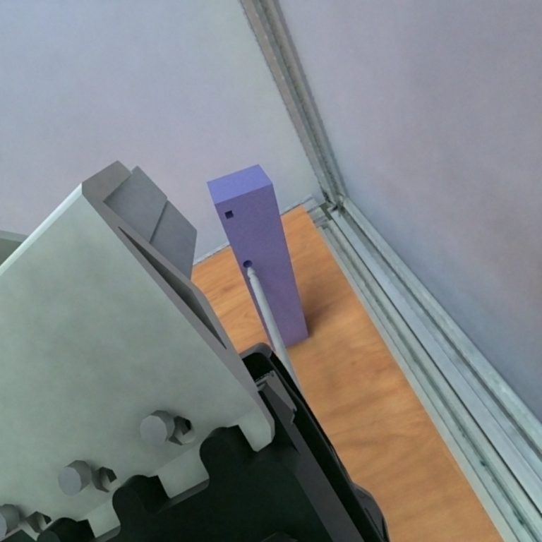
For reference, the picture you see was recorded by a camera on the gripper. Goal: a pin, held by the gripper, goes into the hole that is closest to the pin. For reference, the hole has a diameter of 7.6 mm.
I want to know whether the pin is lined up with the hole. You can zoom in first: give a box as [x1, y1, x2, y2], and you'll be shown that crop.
[180, 220, 280, 320]
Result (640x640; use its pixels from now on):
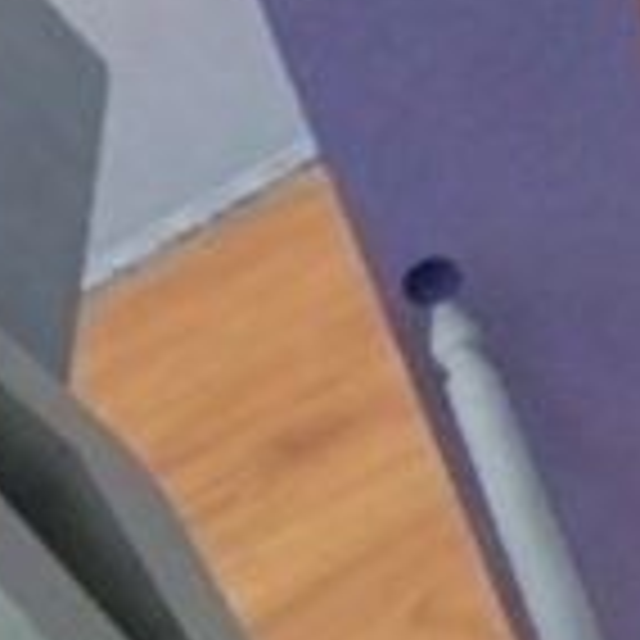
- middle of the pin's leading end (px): (443, 306)
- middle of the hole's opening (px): (432, 282)
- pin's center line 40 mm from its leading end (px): (548, 581)
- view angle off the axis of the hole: 40 deg
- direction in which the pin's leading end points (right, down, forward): [-0.32, -0.74, 0.59]
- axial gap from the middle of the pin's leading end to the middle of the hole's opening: 5 mm
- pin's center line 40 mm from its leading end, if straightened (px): (533, 541)
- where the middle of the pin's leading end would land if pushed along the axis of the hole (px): (433, 282)

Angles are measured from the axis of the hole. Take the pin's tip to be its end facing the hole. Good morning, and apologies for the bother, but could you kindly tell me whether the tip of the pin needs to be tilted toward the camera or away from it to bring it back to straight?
Away
